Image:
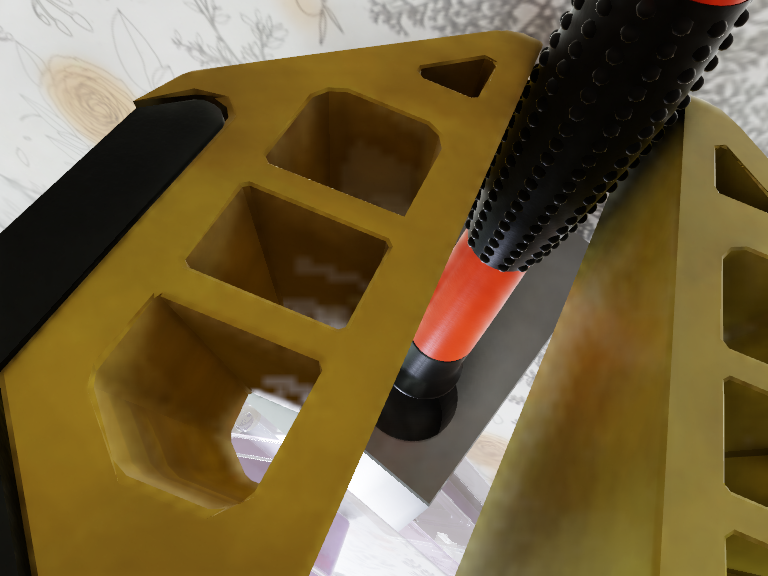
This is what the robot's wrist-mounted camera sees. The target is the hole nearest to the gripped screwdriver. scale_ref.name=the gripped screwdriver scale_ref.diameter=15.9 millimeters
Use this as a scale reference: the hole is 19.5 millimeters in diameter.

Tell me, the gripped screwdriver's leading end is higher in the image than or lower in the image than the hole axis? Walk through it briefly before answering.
Leading end at (420, 362), hole at (408, 391)
Gap along the axis ≈ 1.4 mm
Pushed straight in, it lands at (419, 365)
Its miss has a component of 27.1 px up in the image
Scale that way ≈ 4.8 px/mm
Offset = 27.1 / 4.8 = 5.6 mm
Answer: higher
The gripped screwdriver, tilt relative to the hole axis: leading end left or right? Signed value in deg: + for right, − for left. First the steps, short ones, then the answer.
Leading end at (420, 362)
50 mm back along its center line: (508, 231)
If it were straight, that would be at (512, 215)
The difference has a component of 5.4 px left
At about 7.28 px/mm, that's 5.4 / 7.28 = 0.7 mm
Its rear end leans asin(0.7 / 50) = 1° that way, so its leading end points right
Answer: 1
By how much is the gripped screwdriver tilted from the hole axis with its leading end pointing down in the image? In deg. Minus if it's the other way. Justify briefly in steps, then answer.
Leading end at (420, 362)
50 mm back along its center line: (508, 231)
If it were straight, that would be at (512, 215)
The difference has a component of 16.3 px down in the image
At about 6.31 px/mm, that's 16.3 / 6.31 = 2.6 mm
Its rear end leans asin(2.6 / 50) = 3° that way, so its leading end points up in the image
Answer: -3
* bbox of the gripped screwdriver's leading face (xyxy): [381, 325, 459, 401]
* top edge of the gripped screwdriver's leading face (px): (420, 325)
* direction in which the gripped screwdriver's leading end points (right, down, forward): [-0.18, 0.44, 0.88]
